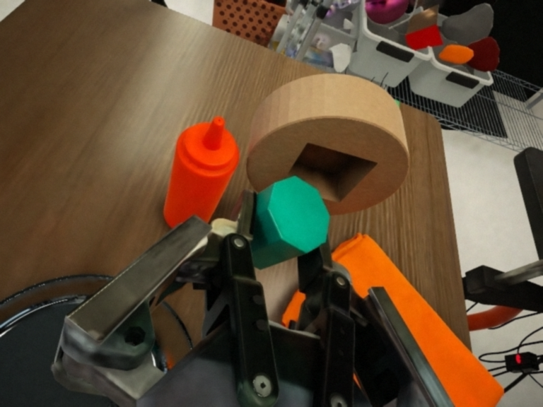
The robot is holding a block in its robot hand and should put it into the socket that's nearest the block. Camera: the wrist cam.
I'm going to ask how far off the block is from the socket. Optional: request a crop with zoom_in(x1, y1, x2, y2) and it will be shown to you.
zoom_in(160, 0, 450, 290)
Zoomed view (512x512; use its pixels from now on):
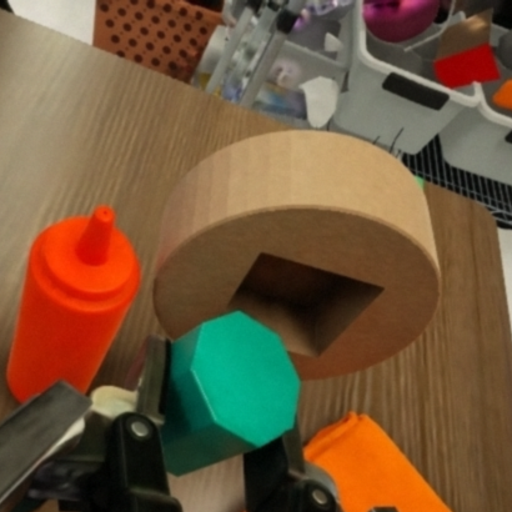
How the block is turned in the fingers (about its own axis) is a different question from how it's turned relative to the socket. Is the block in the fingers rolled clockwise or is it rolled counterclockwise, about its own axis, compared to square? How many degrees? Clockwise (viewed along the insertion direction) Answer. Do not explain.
12 degrees clockwise
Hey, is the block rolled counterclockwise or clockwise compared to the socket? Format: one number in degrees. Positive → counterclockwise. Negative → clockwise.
-18
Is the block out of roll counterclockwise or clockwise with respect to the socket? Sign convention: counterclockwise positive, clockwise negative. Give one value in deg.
-18
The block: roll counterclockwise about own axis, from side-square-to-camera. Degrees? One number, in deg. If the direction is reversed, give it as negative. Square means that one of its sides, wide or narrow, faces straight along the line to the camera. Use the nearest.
-31
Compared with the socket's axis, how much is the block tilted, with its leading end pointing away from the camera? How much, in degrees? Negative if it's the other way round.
+1
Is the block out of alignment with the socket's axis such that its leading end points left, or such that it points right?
right
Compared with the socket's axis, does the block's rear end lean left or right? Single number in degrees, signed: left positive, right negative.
+7
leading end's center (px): (219, 346)
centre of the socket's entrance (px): (292, 311)
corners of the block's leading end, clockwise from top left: (162, 355), (236, 307), (283, 336), (204, 379)
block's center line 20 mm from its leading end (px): (207, 400)
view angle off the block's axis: 56 degrees
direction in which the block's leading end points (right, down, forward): [0.19, -0.83, 0.53]
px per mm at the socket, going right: 3.1
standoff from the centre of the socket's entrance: 15.7 mm
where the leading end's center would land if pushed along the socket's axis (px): (221, 307)
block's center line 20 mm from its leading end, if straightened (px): (215, 401)
